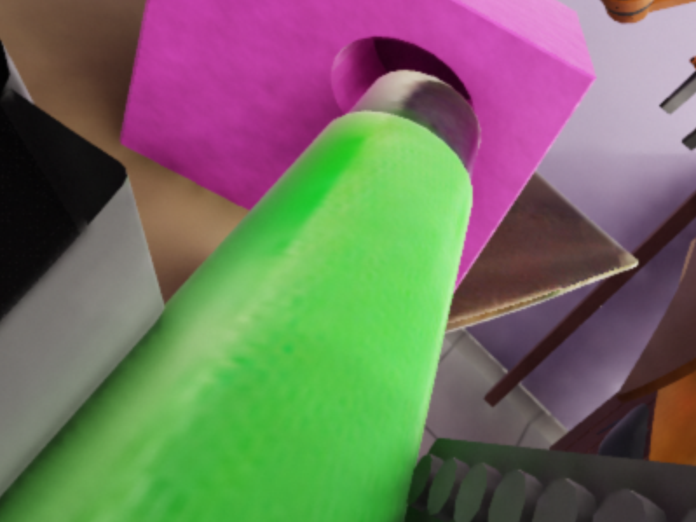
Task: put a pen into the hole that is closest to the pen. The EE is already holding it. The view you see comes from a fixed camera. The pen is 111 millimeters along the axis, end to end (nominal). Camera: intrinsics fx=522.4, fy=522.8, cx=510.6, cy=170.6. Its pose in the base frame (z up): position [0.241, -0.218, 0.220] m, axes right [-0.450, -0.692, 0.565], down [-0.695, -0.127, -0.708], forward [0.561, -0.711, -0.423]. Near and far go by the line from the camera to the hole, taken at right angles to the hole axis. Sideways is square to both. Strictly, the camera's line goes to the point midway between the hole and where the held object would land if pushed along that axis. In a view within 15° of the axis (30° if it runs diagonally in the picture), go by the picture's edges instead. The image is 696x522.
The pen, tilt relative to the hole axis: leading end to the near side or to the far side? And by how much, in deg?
1° to the far side
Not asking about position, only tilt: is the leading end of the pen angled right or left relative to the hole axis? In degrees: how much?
1° right
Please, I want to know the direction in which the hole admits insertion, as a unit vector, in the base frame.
[0.81, -0.58, 0.00]
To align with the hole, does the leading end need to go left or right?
Left
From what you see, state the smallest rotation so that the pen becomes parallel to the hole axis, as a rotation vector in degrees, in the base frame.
[0, -1, 1]
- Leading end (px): (428, 112)
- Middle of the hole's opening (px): (404, 101)
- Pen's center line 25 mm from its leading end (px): (389, 189)
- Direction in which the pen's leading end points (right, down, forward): [0.05, -0.47, 0.88]
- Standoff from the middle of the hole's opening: 1 mm
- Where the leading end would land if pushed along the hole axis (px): (429, 111)
